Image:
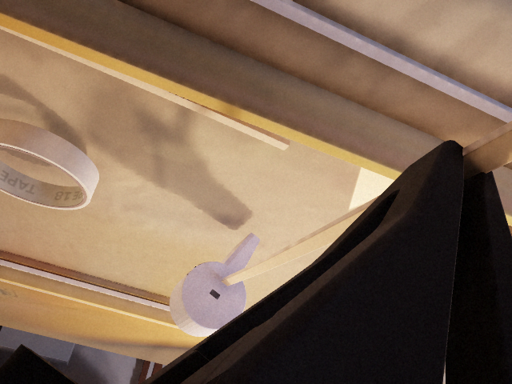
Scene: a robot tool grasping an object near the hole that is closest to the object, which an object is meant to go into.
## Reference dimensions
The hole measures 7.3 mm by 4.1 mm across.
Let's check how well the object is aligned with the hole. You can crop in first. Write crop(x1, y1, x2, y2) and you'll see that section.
crop(170, 250, 270, 350)
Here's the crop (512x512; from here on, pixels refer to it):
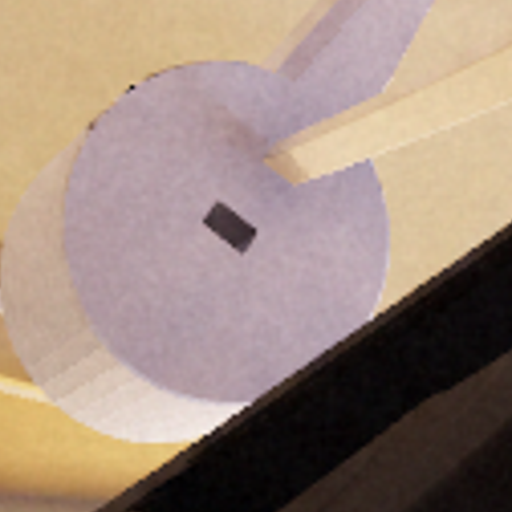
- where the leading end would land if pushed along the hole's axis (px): [277, 169]
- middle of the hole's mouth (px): [230, 227]

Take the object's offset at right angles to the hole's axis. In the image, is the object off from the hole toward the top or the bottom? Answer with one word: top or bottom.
top
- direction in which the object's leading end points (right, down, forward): [-0.26, 0.28, 0.92]

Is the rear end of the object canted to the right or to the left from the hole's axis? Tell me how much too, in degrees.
7 deg left
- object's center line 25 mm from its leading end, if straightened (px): [347, 118]
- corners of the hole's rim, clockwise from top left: [218, 198], [259, 232], [243, 255], [201, 222]

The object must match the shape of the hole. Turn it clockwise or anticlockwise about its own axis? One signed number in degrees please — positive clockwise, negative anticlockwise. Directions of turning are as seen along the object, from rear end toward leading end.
2
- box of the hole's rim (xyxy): [201, 198, 259, 255]
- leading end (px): [284, 163]

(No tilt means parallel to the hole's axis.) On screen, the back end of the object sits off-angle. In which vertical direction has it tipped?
Down

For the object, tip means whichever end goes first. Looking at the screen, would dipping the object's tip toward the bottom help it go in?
Yes
